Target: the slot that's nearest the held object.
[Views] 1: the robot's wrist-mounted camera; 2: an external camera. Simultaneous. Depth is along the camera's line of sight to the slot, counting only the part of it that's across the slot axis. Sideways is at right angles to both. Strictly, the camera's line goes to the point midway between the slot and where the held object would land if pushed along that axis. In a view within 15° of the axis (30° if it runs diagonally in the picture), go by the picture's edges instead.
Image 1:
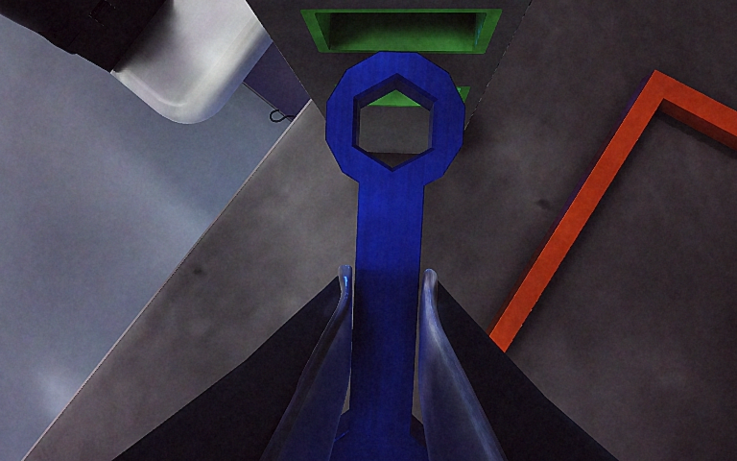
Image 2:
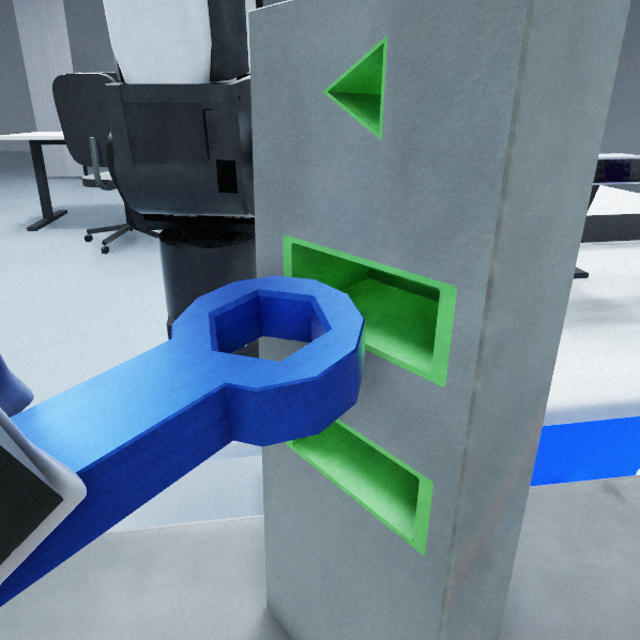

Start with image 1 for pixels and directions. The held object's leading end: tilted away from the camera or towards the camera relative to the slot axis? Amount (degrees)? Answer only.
Towards, 7°
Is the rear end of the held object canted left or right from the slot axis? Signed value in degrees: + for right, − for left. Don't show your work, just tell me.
0
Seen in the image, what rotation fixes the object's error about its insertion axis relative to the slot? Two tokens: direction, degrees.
anticlockwise 3
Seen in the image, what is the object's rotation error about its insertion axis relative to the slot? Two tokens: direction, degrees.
clockwise 3
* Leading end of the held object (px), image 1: (397, 59)
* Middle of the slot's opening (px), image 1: (399, 33)
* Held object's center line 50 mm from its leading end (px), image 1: (386, 284)
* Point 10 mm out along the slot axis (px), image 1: (396, 78)
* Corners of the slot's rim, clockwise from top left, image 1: (313, 12), (487, 12), (473, 51), (329, 50)
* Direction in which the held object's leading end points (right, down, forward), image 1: [0.04, -1.00, -0.09]
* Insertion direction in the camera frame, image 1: [0.06, -1.00, 0.02]
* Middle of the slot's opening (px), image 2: (353, 300)
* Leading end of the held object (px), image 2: (332, 310)
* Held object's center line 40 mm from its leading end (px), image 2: (110, 441)
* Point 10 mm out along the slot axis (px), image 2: (315, 317)
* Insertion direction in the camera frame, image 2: [0.73, -0.21, 0.65]
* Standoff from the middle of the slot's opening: 5.7 mm
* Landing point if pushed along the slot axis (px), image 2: (352, 301)
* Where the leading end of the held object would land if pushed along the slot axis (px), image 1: (399, 33)
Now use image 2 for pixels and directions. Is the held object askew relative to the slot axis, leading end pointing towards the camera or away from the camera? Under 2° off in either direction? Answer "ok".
Towards
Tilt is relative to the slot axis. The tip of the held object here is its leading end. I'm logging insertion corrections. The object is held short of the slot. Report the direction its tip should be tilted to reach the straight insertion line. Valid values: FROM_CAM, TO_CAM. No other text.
FROM_CAM
